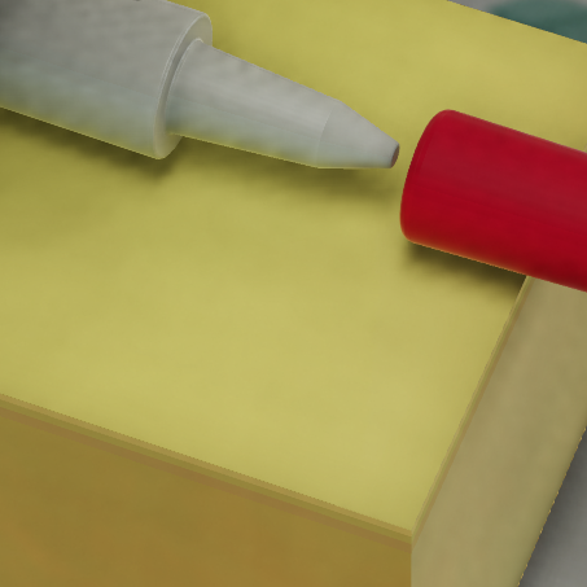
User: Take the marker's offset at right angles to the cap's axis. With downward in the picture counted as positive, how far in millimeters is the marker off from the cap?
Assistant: -0.9 mm
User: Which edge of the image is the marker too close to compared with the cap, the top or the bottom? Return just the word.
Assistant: top
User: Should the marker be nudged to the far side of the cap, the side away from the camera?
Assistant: Yes
